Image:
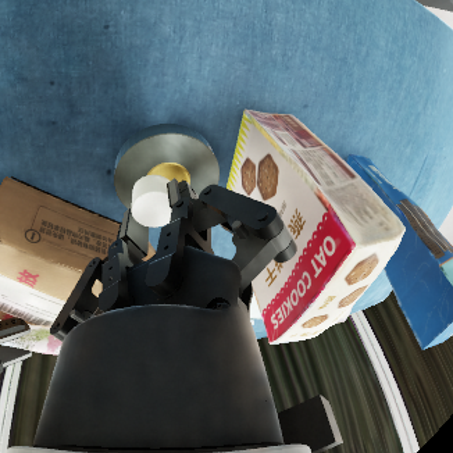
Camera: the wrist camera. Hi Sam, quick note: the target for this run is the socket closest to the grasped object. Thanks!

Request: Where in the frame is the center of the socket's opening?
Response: [167, 181]
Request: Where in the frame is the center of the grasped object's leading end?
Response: [152, 190]
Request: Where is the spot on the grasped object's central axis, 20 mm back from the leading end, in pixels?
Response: [154, 207]
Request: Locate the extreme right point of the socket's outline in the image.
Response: [188, 178]
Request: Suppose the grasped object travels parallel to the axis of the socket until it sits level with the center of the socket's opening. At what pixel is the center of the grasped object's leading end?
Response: [151, 180]
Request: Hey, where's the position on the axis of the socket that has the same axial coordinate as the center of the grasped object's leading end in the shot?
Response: [169, 192]
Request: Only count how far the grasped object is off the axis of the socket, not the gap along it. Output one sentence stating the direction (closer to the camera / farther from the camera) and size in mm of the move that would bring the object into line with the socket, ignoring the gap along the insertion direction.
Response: Move it 4.0 mm farther from the camera.
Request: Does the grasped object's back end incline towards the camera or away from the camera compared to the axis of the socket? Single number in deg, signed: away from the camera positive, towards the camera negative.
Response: 1
